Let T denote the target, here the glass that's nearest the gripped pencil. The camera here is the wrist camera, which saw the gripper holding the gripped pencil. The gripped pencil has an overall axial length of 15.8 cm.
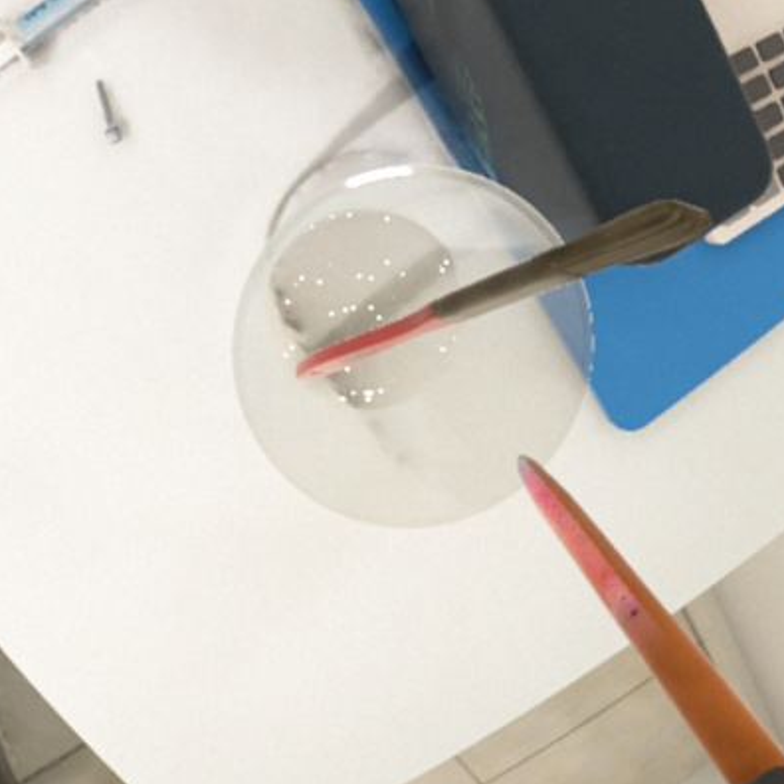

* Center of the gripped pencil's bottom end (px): (521, 458)
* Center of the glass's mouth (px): (420, 352)
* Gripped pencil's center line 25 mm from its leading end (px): (551, 497)
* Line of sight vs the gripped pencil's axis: 24°
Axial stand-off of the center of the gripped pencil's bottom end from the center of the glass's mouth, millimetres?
Can't tell exactly when looking along the axis: about 0 to 10 mm. A side view would settle it.
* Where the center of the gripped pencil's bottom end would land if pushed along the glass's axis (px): (521, 458)
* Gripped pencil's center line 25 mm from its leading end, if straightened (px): (558, 491)
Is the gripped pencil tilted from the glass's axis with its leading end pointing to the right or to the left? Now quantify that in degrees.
4° right
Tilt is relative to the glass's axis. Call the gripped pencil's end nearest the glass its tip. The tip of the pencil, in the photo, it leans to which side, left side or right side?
right
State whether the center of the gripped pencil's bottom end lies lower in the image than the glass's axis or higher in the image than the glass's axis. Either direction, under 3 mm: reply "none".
Lower
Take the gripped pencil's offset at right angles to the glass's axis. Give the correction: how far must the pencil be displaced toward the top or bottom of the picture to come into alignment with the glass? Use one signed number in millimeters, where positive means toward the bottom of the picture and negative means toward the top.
-26 mm
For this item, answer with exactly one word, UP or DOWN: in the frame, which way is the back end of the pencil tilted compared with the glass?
DOWN
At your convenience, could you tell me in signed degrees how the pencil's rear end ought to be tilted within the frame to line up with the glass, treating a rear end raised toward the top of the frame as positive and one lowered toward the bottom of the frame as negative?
+3°
